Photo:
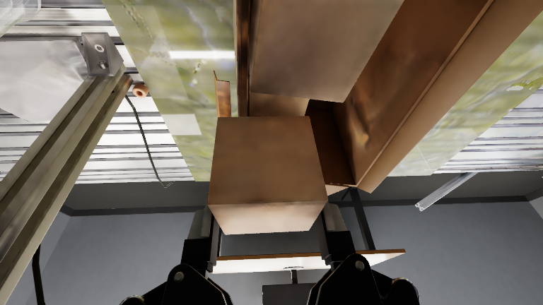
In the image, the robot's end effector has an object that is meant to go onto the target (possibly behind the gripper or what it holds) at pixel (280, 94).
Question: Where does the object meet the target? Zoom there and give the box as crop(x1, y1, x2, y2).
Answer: crop(170, 20, 400, 250)
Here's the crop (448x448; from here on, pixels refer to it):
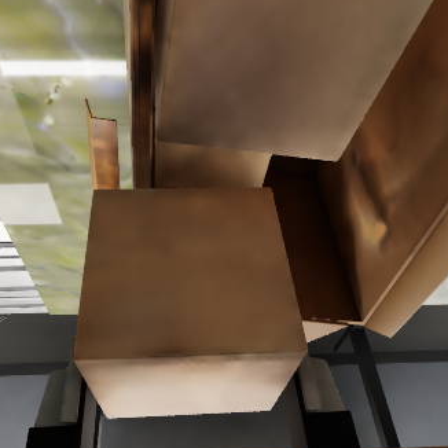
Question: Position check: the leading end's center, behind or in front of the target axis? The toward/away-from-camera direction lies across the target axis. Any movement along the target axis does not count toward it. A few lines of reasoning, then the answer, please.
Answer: Leading end at [183, 239], target at [215, 145]
Gap along the axis ≈ 58.5 mm
Pushed straight on, it lands at [180, 138]
Its miss has a component of 9.4 px toward the viewer
Scale that way ≈ 1.76 px/mm
Offset = 9.4 / 1.76 = 5.3 mm
=> In front
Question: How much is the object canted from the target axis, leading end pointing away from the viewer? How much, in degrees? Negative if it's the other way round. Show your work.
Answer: Leading end at [183, 239]
50 mm back along its center line: [189, 369]
If it were straight, that would be at [187, 368]
The difference has a component of 1.0 px away from the viewer
At about 1.23 px/mm, that's 1.0 / 1.23 = 0.8 mm
Its rear end leans asin(0.8 / 50) = 1° that way, so its leading end points toward the viewer
=> -1
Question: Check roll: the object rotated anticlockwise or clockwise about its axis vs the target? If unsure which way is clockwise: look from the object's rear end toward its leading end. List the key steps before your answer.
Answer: Across its leading end, its midline runs from [105, 240] to [259, 237]
Matched to the target, that would run from [104, 238] to [258, 240]
So it's rolled about 3° anticlockwise
=> Anticlockwise
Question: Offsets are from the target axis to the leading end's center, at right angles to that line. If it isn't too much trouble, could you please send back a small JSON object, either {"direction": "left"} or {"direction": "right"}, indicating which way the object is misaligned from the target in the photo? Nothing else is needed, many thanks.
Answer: {"direction": "left"}
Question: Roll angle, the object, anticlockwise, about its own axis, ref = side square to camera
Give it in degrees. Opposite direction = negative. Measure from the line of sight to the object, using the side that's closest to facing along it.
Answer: -2
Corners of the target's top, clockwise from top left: [154, 88], [290, 96], [261, 190], [153, 186]
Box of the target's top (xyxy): [153, 88, 290, 190]
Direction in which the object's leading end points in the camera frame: [-0.06, -0.82, 0.57]
